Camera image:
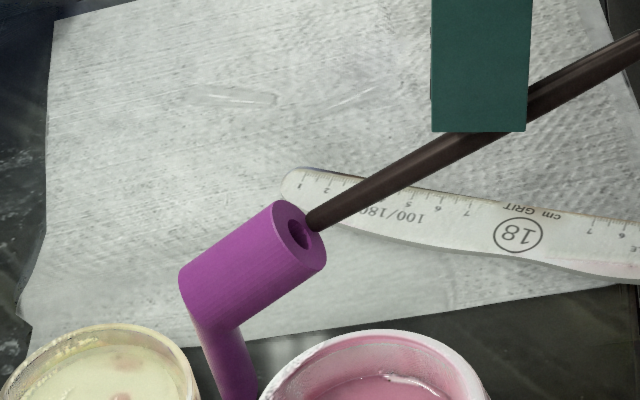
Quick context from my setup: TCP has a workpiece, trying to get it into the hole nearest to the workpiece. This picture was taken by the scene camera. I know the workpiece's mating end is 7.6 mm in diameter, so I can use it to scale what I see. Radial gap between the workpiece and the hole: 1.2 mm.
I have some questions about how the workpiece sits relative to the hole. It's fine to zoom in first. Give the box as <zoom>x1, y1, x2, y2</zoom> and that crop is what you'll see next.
<zoom>250, 170, 380, 300</zoom>
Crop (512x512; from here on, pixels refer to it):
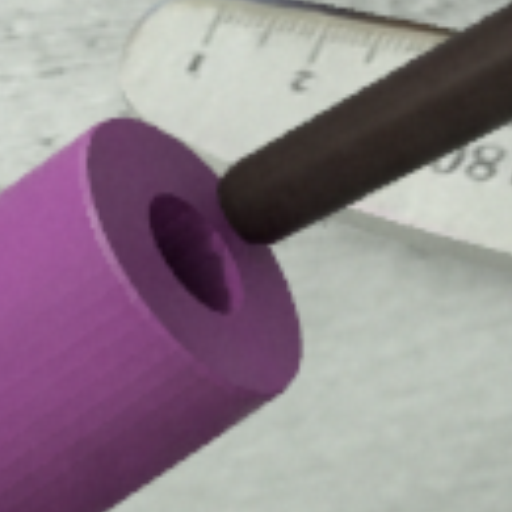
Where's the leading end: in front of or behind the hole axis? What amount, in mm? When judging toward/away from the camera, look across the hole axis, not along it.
behind, 8 mm
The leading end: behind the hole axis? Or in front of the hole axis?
behind
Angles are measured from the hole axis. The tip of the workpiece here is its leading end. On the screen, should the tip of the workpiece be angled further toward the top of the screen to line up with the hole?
No
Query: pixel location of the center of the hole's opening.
(195, 253)
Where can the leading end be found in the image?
(232, 215)
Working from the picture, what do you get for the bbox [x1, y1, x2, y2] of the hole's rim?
[148, 193, 243, 314]
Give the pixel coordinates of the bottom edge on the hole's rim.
(236, 312)
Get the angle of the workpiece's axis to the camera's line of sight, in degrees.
66°
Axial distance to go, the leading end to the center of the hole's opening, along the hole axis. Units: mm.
0 mm
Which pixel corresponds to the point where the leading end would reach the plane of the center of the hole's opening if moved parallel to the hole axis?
(230, 216)
